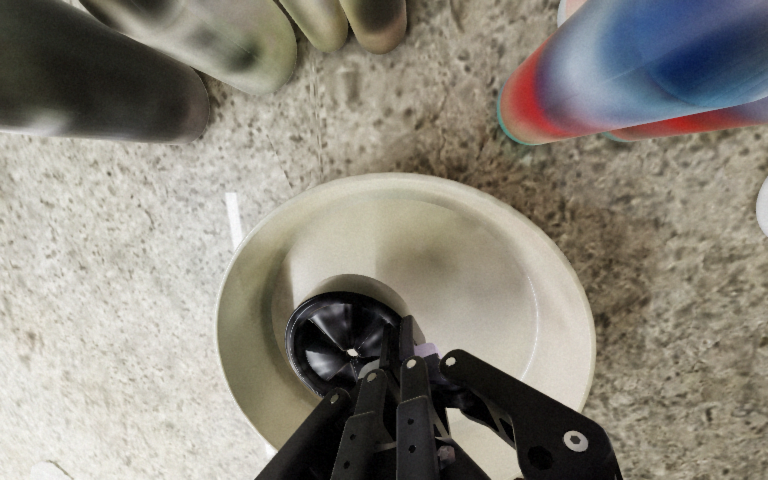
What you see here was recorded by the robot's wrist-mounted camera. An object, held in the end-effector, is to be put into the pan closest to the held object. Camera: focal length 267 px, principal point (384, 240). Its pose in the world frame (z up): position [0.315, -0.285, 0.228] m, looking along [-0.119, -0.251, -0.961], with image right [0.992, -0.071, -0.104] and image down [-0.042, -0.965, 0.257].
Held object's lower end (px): (357, 327)
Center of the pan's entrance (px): (390, 366)
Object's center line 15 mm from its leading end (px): (352, 340)
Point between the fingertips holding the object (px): (405, 331)
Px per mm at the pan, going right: 1.3
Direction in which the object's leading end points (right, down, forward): [0.12, -0.28, 0.95]
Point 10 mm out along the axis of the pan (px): (389, 376)
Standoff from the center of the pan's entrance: 0.4 mm
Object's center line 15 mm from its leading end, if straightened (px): (353, 340)
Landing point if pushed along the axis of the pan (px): (357, 327)
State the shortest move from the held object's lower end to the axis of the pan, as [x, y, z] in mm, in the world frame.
[22.3, -34.2, 0.0]
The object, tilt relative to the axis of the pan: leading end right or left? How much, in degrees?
1° right
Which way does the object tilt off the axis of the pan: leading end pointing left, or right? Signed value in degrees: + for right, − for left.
1
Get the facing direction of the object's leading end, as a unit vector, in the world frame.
[0.02, 0.02, -1.00]
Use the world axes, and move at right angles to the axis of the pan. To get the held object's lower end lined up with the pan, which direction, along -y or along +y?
-y
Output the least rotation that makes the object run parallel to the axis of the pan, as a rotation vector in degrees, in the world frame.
[-1, 1, 0]
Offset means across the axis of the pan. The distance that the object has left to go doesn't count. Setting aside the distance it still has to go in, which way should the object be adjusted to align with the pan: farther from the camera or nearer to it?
Farther
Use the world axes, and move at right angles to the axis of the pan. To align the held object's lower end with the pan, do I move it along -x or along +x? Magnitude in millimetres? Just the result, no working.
22.3 mm +x
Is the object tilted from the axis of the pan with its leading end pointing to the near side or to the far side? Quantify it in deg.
1° to the near side
